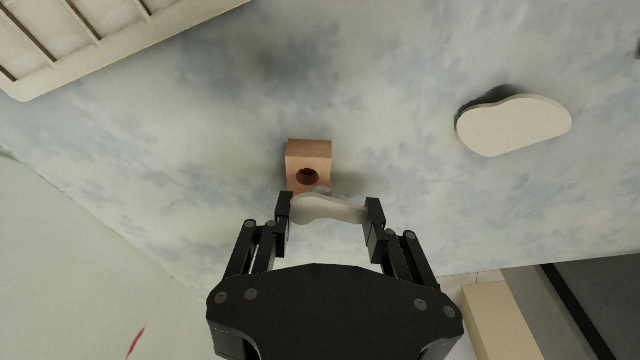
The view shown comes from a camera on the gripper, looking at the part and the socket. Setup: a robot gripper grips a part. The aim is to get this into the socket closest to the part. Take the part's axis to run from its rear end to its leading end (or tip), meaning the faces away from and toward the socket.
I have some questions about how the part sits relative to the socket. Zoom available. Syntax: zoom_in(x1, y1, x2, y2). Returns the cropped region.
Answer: zoom_in(270, 150, 370, 250)
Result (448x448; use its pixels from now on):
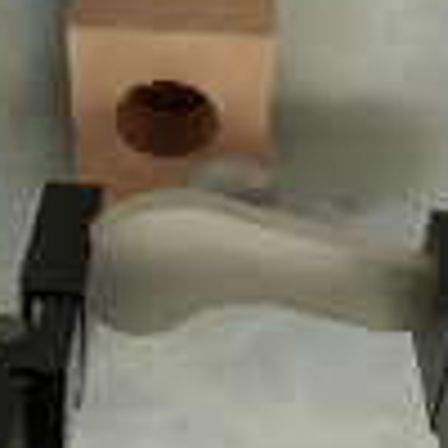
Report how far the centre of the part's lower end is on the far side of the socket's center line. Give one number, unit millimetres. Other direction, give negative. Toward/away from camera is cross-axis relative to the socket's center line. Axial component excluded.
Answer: 1.0
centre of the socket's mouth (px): (166, 121)
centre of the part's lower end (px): (234, 176)
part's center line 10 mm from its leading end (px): (234, 234)
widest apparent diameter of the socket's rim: 104 px
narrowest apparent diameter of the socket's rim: 76 px
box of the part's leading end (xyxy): [193, 147, 275, 204]
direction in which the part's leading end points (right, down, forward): [0.01, -0.69, 0.72]
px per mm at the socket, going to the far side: 5.5
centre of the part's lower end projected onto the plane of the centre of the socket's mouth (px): (236, 130)
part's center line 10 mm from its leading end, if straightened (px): (233, 233)
